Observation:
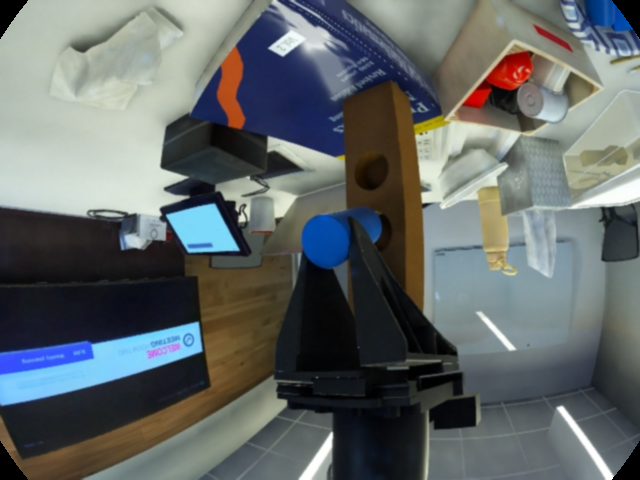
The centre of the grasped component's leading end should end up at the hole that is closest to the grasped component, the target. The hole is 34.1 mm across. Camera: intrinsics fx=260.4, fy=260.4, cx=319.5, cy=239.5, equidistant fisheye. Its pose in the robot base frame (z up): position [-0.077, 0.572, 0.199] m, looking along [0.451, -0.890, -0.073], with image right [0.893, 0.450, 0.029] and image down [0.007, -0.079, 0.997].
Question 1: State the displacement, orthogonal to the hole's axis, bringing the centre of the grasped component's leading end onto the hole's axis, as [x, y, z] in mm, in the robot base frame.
[-1.3, -3.8, 2.9]
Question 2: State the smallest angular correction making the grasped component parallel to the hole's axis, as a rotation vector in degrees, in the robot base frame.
[-5, -13, 13]
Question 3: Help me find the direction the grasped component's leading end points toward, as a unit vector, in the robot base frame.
[0.82, -0.52, -0.24]
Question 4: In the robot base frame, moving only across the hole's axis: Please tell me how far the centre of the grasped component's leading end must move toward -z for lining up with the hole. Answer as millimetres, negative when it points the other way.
-3
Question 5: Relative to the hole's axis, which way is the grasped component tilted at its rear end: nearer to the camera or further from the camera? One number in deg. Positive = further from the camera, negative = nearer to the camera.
-16
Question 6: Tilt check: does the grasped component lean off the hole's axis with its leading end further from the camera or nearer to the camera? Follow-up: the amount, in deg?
Further, 16°
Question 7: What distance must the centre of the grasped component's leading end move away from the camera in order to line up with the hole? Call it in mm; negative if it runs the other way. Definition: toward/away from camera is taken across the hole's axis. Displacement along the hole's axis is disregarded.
3
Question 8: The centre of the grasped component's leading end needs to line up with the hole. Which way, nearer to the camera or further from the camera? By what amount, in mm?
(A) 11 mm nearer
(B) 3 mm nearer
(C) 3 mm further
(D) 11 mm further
C
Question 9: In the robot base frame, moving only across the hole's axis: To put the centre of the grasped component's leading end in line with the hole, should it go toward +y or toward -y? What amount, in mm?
-y, 4 mm
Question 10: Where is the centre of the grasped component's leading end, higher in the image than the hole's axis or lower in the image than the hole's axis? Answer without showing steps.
Higher
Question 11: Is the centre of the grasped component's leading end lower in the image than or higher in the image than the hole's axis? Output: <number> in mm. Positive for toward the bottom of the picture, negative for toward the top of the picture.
-4
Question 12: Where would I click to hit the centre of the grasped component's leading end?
[362, 226]
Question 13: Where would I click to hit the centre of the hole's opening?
[373, 232]
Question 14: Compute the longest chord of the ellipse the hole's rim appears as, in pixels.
42 px
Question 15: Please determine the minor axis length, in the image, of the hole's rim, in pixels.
35 px
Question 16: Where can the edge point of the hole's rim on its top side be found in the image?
[375, 211]
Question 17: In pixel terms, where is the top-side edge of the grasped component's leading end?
[363, 206]
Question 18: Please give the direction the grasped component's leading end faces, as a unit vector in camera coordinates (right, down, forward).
[0.49, -0.19, 0.85]
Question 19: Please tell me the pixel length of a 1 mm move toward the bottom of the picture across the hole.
1.2
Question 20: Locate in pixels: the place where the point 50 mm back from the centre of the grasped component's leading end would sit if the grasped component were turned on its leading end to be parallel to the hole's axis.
[314, 220]
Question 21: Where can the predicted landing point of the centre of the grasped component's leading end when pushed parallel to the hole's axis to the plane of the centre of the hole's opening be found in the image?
[377, 228]
